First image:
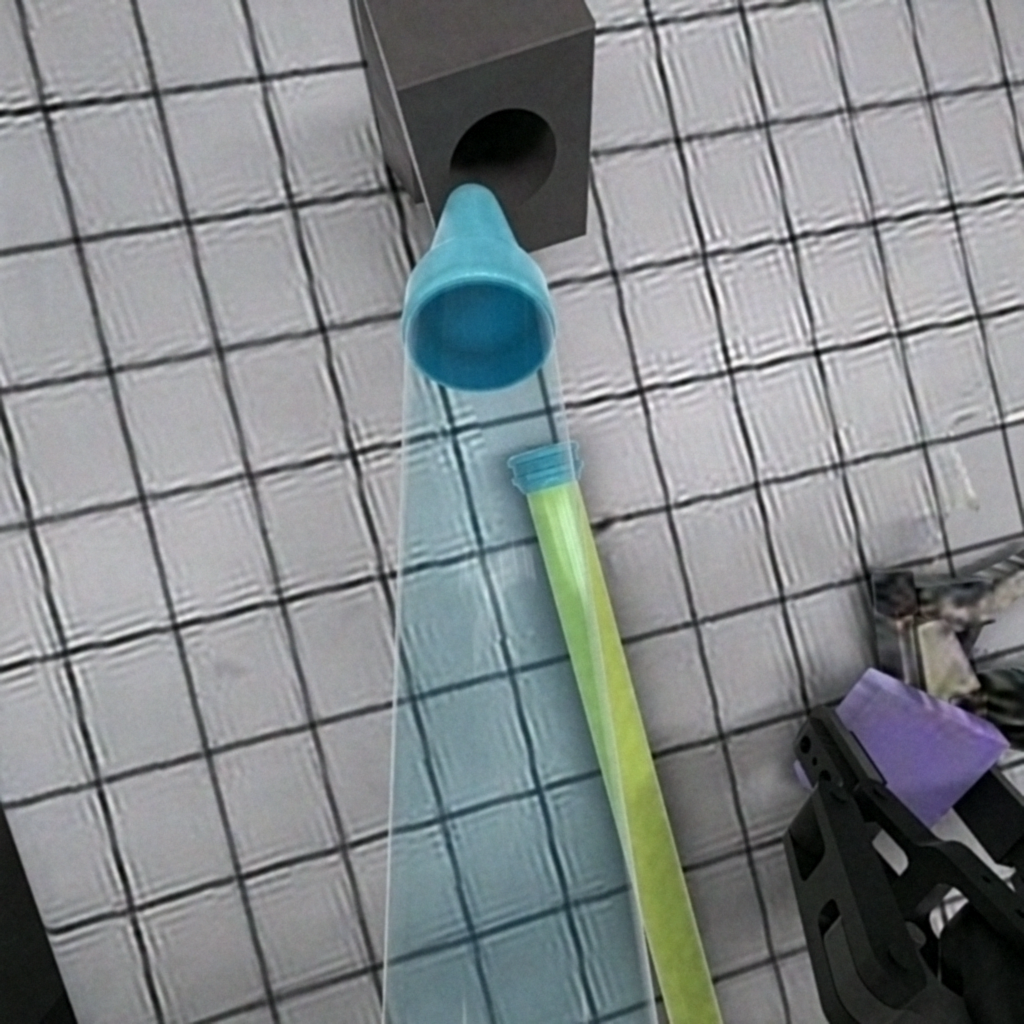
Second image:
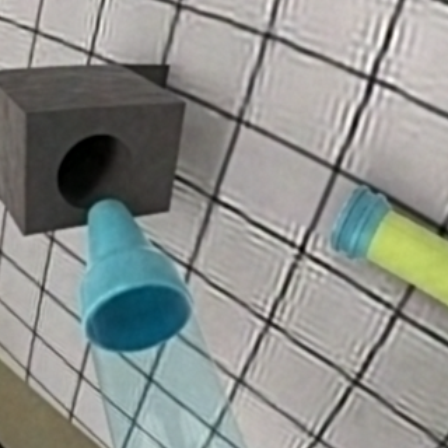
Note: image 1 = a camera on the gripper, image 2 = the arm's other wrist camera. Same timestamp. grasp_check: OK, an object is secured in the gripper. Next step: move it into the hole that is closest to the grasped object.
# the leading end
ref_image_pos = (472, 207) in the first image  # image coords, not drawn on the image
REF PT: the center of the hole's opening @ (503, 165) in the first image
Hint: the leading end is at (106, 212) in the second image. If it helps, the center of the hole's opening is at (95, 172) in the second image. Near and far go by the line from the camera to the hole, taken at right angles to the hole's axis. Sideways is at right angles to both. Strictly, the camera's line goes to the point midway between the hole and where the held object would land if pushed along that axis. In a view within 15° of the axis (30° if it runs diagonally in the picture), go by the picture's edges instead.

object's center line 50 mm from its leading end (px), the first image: (480, 357)
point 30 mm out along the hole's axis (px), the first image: (540, 259)
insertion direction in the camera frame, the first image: [-0.29, -0.91, 0.30]
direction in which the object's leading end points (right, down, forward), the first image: [-0.07, -0.87, 0.49]
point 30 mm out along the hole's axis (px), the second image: (138, 215)
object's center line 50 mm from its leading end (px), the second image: (143, 333)
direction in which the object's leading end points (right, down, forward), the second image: [-0.23, -0.72, 0.66]
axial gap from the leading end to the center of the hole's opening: 8.6 mm
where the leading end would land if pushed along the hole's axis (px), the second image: (95, 200)
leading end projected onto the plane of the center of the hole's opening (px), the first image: (462, 181)

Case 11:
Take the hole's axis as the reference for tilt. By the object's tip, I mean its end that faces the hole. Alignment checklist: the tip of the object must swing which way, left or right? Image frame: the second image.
left

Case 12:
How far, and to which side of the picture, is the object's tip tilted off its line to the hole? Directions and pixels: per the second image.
17° to the right

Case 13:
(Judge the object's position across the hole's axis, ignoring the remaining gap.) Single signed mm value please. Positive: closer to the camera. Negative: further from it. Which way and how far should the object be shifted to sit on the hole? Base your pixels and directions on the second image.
8.6

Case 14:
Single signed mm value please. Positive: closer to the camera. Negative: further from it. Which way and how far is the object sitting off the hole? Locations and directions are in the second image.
-8.6

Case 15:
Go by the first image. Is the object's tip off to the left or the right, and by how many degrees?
The right, 9°

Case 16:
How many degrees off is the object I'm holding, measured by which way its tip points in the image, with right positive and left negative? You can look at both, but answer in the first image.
9°
